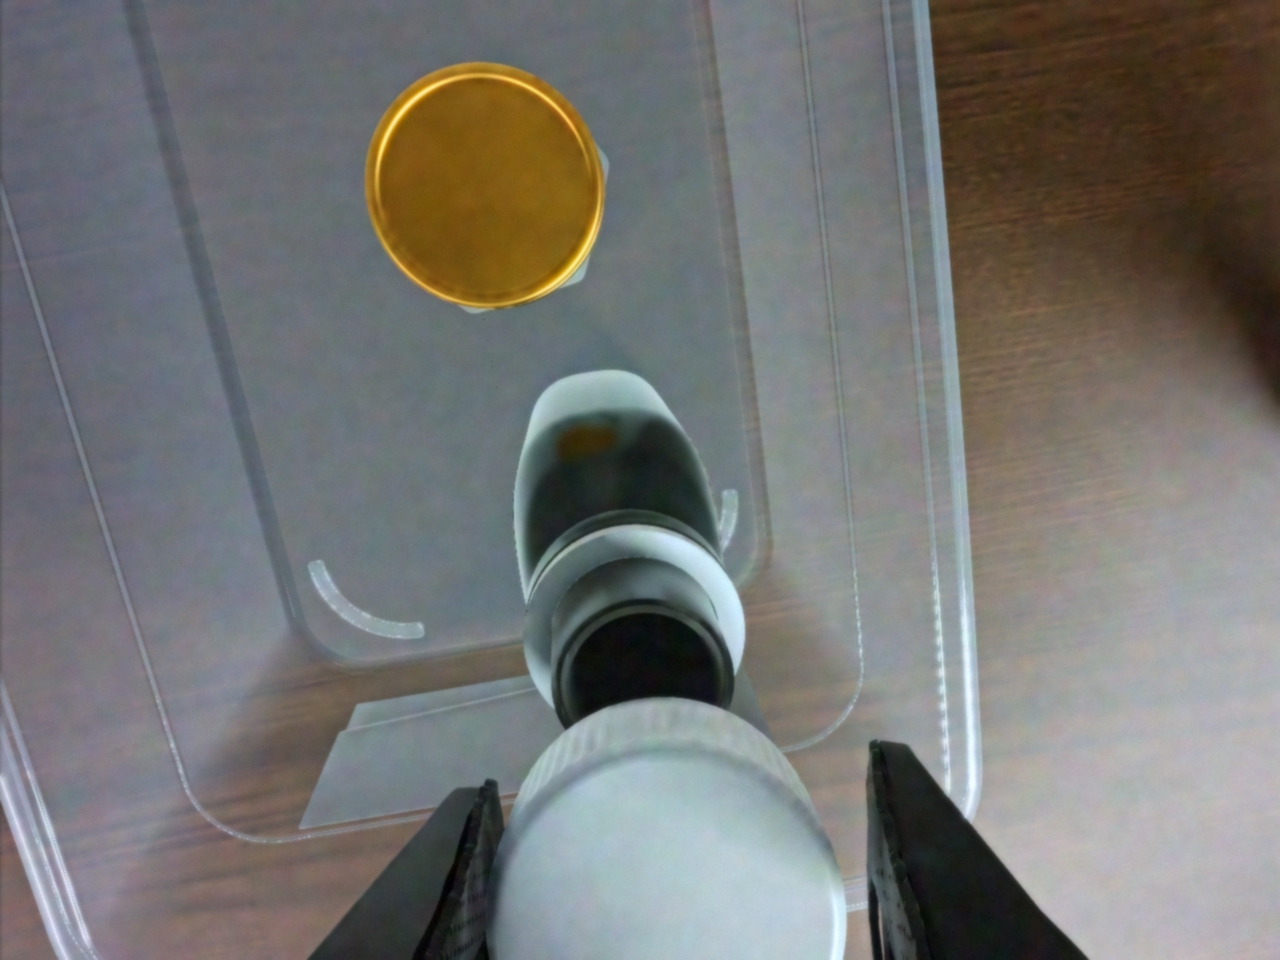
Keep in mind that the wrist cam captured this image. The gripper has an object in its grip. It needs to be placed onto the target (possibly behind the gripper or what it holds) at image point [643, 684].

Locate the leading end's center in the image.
x=662, y=852

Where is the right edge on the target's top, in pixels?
x=734, y=667

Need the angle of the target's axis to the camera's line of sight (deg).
25 deg

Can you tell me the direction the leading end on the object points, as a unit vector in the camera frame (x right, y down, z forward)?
[0.01, 0.01, 1.00]

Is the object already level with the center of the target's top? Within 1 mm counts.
No

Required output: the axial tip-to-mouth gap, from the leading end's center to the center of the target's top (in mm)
26 mm

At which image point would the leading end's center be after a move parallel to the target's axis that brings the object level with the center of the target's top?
x=642, y=729

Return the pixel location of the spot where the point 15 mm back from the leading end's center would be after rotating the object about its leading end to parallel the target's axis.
x=679, y=958

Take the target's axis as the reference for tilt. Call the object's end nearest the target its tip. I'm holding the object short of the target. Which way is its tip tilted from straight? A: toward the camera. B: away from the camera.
B

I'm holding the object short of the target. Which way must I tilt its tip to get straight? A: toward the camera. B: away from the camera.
A

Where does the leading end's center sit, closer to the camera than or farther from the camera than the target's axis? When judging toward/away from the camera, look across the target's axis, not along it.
Farther

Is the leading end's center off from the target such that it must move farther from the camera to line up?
No

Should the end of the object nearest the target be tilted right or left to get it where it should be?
left

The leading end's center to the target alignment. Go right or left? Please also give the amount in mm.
Right, 1 mm

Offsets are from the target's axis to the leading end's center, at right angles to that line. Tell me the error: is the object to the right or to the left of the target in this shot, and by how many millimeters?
To the left, 1 millimeter
